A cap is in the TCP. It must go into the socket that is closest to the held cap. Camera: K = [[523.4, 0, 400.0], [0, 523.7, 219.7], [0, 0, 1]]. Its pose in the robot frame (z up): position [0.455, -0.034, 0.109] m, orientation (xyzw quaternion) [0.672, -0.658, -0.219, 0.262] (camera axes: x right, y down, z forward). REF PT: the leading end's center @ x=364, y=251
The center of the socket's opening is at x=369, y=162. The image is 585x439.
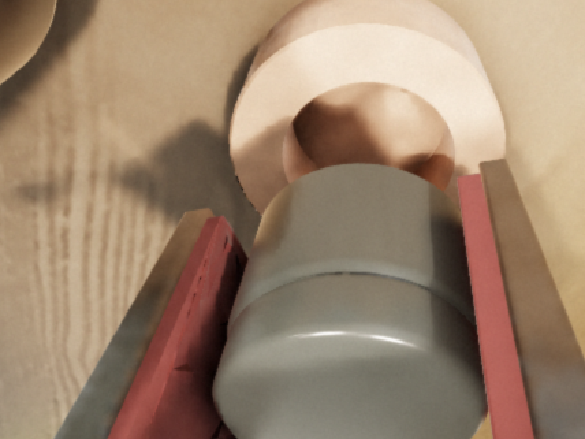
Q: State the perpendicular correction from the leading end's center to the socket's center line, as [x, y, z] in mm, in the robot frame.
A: [-3.9, -0.9, 0.0]

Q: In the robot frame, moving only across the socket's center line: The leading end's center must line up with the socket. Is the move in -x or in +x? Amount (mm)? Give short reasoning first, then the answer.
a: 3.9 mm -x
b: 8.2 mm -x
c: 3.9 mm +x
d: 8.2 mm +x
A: Move right ≈ 0.8 mm, along [0.00, -1.00, 0.00]
Move away from the camera ≈ 3.9 mm, along [-1.00, 0.00, 0.00]
x: 0.8 × 0.0 + 3.9 × -1.0 = -3.9 mm
Final answer: a

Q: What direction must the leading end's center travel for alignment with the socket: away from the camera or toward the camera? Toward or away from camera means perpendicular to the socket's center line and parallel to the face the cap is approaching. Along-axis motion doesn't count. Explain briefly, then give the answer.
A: Leading end at x=364, y=251, socket at x=369, y=162
Gap along the axis ≈ 29.7 mm
Pushed straight in, it lands at x=365, y=145
Its miss has a component of 16.9 px toward the camera
Scale that way ≈ 4.38 px/mm
Offset = 16.9 / 4.38 = 3.9 mm
Final answer: away

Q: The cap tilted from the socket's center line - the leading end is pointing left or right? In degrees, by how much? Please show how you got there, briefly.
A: Leading end at x=364, y=251
20 mm back along its center line: x=355, y=366
If it were straight, that would be at x=364, y=367
The difference has a component of 9.0 px left
At about 8.44 px/mm, that's 9.0 / 8.44 = 1.1 mm
Its back end leans asin(1.1 / 20) = 3° that way, so its leading end points right
Final answer: 3 deg right

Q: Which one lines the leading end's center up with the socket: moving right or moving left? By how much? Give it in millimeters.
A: 0.8 mm right

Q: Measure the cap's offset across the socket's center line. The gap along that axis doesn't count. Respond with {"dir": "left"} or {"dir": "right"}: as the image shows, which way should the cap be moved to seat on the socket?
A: {"dir": "right"}

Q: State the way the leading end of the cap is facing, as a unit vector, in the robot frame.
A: [0.00, -0.05, -1.00]

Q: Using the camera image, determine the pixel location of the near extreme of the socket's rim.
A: x=369, y=81

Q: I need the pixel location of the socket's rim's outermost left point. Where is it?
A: x=282, y=162

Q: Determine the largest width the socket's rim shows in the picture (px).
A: 173

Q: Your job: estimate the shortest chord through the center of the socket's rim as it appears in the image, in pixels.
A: 145

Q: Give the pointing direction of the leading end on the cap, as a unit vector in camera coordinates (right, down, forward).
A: [0.00, -0.64, 0.77]
